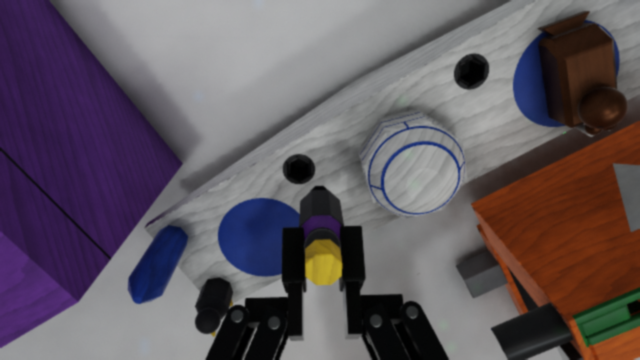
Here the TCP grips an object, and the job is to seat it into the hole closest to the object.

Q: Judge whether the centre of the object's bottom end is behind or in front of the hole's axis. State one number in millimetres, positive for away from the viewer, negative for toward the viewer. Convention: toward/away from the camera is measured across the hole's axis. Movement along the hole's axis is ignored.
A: 1
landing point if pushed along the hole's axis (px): (317,171)
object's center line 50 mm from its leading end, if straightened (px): (324,269)
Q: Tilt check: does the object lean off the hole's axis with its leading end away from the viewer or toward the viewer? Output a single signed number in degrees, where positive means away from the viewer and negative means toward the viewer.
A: 1
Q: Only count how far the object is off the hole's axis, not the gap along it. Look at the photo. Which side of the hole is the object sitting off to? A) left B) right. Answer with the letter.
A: B
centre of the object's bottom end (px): (319,191)
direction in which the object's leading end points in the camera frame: [-0.02, -0.38, 0.92]
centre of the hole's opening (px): (298,169)
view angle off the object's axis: 24°
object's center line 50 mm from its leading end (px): (323,267)
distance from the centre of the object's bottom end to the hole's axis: 8 mm
